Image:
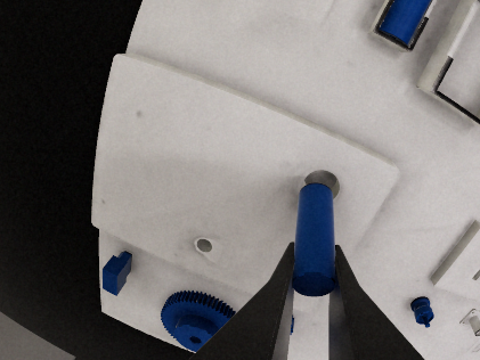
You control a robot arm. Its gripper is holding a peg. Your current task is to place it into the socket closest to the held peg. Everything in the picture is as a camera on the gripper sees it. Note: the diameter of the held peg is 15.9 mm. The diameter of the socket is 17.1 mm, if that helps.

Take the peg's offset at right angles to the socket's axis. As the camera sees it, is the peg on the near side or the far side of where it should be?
the far side
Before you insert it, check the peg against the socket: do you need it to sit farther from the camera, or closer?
Closer
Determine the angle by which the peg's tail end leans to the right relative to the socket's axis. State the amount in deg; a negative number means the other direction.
-1
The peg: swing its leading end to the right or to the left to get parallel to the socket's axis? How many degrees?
1° left
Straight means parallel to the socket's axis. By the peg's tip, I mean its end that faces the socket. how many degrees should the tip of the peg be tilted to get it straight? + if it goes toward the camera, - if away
-14°
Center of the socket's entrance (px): (321, 187)
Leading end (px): (315, 195)
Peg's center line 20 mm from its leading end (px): (315, 226)
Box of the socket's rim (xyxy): [302, 170, 339, 203]
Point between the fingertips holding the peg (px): (315, 256)
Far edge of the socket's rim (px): (321, 203)
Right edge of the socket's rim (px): (339, 186)
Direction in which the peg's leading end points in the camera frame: [0.03, -0.68, 0.73]
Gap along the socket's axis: 4.2 mm
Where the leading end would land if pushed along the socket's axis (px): (315, 191)
